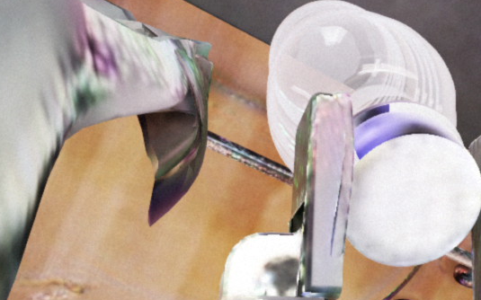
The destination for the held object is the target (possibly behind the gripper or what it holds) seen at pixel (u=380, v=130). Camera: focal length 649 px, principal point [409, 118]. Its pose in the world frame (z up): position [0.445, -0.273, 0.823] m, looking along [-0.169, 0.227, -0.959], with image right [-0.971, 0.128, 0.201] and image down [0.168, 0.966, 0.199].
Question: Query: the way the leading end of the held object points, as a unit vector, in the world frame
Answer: [0.01, -0.15, -0.99]

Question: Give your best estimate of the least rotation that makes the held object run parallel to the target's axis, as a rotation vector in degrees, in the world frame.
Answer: [9, 0, 0]

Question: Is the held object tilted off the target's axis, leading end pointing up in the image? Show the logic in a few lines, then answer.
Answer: Leading end at [394, 167]
10 mm back along its center line: [404, 187]
If it were straight, that would be at [402, 180]
The difference has a component of 6.9 px down in the image
At about 4.59 px/mm, that's 6.9 / 4.59 = 1.5 mm
Its rear end leans asin(1.5 / 10) = 9° that way, so its leading end points up in the image
Answer: Yes

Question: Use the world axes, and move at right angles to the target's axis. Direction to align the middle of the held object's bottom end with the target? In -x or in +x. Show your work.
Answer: Move right ≈ 3.2 mm, along [-0.99, 0.13, 0.00]
Move down in the image ≈ 0.6 mm, along [0.13, 0.99, 0.00]
x: 3.2 × -0.99 + 0.6 × 0.13 = -3.1 mm
Answer: -x

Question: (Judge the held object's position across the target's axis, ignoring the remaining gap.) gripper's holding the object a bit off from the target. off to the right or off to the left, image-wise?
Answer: to the left

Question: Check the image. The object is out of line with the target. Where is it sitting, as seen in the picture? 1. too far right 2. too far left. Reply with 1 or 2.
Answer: 2

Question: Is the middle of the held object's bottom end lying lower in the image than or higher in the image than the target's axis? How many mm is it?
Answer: 0.6 mm higher

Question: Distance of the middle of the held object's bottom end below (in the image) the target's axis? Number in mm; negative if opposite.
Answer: -0.6
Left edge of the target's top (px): [314, 133]
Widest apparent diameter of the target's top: 130 px
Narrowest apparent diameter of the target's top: 123 px
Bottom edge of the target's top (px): [380, 192]
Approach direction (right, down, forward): [-0.20, -0.20, 0.96]
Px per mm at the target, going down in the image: 3.4
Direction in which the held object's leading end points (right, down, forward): [-0.23, -0.34, 0.91]
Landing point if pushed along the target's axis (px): [368, 128]
